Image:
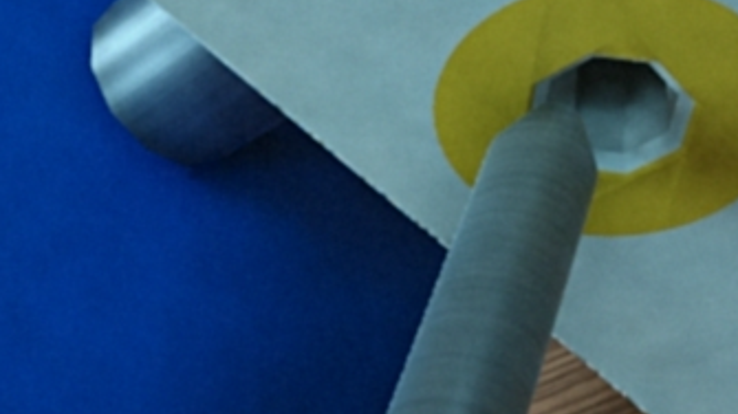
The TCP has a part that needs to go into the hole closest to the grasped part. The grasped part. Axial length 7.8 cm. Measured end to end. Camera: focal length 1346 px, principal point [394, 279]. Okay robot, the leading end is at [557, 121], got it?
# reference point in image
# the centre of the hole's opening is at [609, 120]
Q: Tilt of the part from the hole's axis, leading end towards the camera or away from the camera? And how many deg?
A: 3.3 degrees away

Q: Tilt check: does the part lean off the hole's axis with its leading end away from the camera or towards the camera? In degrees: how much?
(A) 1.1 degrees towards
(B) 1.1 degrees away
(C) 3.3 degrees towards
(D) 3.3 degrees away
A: D

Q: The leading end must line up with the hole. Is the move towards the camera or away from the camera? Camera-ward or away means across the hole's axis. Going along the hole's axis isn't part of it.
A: away

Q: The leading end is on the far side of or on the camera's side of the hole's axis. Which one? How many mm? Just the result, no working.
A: 0.9 mm to the camera's side

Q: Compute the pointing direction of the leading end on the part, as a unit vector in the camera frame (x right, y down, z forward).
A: [0.30, -0.72, 0.63]

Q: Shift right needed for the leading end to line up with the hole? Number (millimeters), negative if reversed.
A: +3.7

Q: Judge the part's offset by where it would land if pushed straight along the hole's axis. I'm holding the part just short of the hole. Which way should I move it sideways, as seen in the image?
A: Right.

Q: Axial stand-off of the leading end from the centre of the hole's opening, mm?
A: 1.1 mm

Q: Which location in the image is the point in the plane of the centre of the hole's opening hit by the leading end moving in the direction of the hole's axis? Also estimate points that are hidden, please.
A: [558, 111]

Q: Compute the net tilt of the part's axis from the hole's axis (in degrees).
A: 11.2
